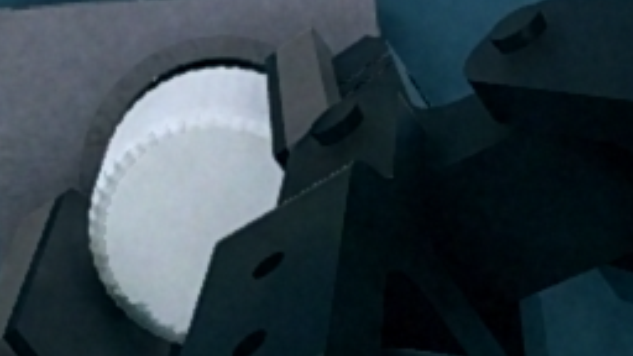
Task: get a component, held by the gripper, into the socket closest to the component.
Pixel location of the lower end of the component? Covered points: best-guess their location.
(222, 180)
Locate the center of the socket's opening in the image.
(220, 175)
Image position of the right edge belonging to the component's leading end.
(340, 181)
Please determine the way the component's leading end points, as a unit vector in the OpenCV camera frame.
[-0.07, -0.15, 0.99]
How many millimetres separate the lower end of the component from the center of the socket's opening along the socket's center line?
Can't tell exactly from nearly end-on: probably 0 to 13 mm. A look from the side would help.
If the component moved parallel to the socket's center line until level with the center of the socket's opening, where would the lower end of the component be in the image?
(222, 177)
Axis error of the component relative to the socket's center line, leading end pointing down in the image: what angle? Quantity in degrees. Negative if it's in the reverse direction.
-16.8
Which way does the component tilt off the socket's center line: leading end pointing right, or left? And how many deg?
Right, 2.4 deg
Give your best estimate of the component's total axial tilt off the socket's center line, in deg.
17.0 deg
